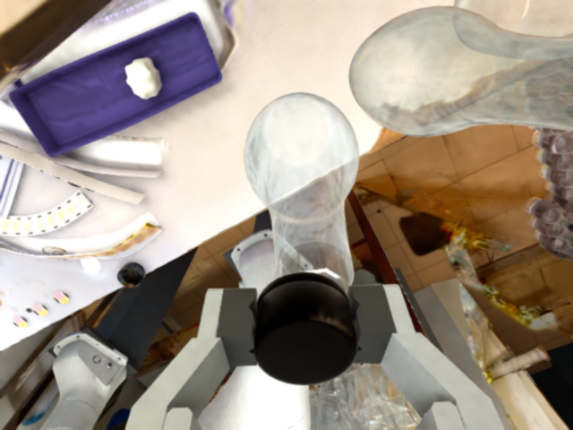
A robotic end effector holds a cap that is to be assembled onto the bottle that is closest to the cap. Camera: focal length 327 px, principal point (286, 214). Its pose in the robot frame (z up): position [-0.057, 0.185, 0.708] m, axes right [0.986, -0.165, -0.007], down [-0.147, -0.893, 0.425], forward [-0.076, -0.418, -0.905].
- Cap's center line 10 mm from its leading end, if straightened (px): (303, 331)
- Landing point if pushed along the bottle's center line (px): (302, 299)
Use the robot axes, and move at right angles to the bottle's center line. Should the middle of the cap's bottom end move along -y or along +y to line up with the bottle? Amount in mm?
0 mm
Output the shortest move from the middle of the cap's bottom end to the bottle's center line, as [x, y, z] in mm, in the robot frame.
[5.0, -0.4, 0.0]
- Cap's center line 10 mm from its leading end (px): (304, 332)
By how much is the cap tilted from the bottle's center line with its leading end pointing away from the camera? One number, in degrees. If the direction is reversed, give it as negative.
-3
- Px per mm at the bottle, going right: 3.0
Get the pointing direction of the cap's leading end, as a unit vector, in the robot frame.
[-0.01, 0.05, -1.00]
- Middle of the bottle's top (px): (316, 298)
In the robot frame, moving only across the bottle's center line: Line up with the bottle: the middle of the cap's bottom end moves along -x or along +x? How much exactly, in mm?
5 mm +x
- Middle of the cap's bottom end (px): (302, 308)
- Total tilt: 3°
